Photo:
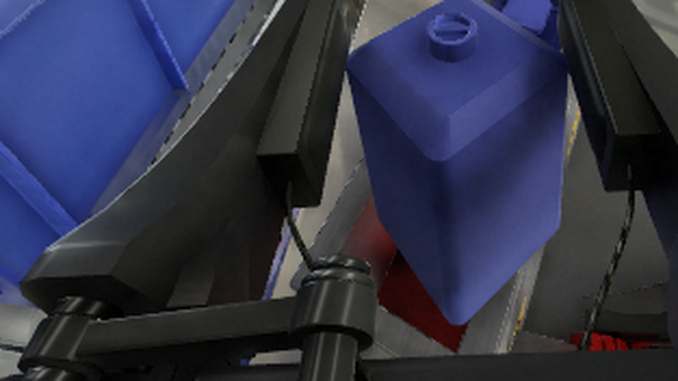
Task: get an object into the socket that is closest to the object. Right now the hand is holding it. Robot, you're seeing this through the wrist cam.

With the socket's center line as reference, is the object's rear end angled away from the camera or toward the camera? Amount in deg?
away, 13°

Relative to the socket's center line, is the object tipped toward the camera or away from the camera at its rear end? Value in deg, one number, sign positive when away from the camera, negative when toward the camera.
13

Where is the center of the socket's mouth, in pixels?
[424, 231]

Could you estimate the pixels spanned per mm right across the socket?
3.0

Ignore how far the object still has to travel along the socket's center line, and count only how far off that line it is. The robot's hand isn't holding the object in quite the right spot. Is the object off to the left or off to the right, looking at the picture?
It's off to the right.

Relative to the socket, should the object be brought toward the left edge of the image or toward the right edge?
It should be brought toward the left edge.

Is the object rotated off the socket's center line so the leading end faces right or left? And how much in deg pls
left, 3°

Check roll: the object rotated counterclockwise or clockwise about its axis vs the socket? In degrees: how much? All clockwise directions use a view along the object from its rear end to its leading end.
clockwise, 25°

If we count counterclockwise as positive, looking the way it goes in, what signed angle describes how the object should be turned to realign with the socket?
25°

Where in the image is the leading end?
[466, 217]

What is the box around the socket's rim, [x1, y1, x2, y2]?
[328, 139, 512, 355]

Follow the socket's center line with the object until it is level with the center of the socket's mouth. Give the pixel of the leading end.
[467, 228]
